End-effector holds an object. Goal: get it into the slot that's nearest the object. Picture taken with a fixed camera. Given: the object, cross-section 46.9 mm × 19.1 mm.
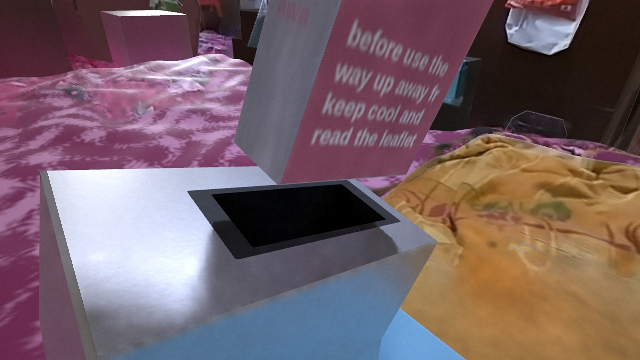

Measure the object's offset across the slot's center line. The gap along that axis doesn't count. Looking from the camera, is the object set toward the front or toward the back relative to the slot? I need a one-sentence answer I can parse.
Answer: It is set toward the front.
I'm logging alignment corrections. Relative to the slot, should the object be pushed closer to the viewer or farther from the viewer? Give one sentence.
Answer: It should be pushed farther from the viewer.
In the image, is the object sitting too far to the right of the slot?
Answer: Yes
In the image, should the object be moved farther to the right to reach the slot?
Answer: No
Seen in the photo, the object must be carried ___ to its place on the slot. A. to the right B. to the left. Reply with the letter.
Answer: B
